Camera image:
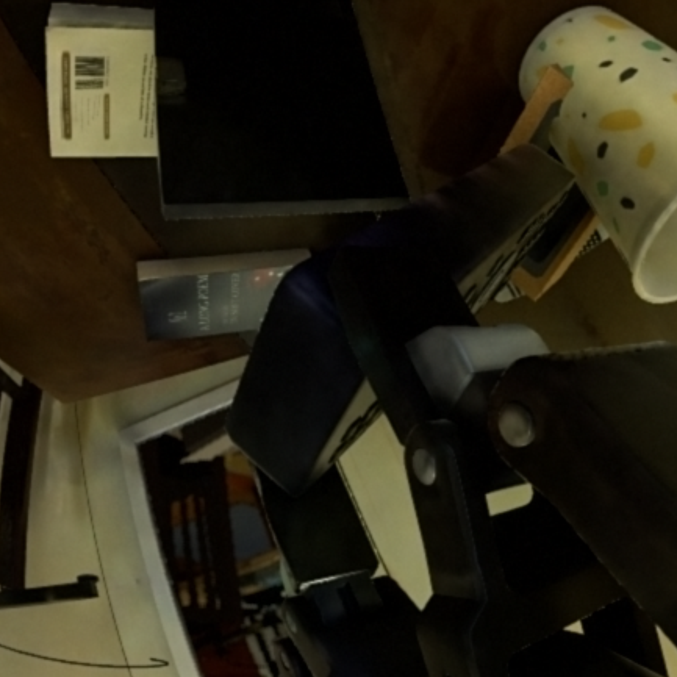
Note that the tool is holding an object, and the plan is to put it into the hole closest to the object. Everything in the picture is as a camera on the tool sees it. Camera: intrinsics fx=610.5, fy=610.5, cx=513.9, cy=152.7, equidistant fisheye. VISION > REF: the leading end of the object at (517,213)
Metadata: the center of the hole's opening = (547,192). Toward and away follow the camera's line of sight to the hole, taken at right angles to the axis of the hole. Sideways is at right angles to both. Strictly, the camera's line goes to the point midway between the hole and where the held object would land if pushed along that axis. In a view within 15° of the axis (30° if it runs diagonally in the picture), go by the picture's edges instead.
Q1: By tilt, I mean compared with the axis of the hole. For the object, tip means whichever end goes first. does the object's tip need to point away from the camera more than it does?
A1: no

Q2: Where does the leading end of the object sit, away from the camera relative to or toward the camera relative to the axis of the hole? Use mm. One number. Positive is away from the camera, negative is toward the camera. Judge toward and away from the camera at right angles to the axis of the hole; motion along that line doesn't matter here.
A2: +4.8

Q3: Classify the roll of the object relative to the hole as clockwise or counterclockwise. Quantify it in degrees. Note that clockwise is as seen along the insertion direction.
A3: counterclockwise, 0.5 degrees
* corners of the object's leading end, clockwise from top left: (527,141), (577,176), (508,280), (462,246)
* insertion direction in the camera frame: [0.47, -0.21, 0.86]
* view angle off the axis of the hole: 30.0 degrees
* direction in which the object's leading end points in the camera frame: [0.33, -0.19, 0.92]
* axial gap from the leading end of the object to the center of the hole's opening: 20.8 mm
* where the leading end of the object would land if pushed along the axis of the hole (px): (540,198)
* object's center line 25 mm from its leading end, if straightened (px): (484,234)
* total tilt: 8.8 degrees
